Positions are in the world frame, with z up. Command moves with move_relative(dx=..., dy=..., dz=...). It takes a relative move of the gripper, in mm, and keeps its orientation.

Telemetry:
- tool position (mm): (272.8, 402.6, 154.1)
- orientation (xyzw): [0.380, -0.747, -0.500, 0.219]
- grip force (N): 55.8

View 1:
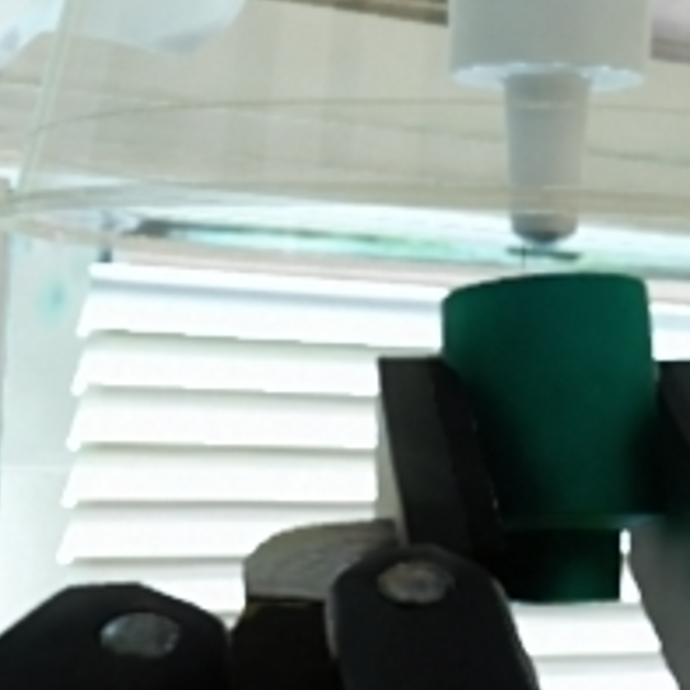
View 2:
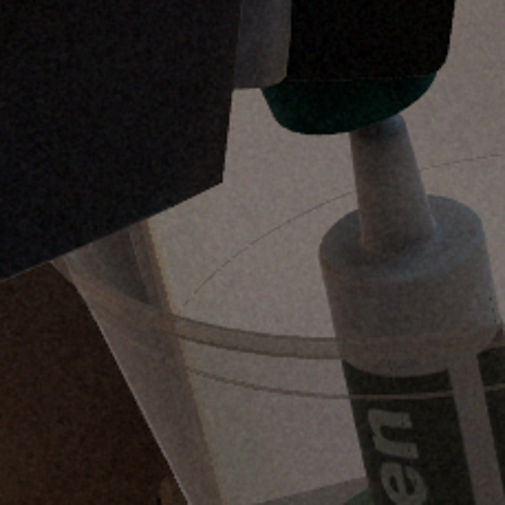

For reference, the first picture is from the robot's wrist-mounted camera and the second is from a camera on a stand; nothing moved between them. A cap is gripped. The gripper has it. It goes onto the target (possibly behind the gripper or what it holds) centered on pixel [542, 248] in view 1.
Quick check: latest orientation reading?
[0.380, -0.747, -0.500, 0.219]
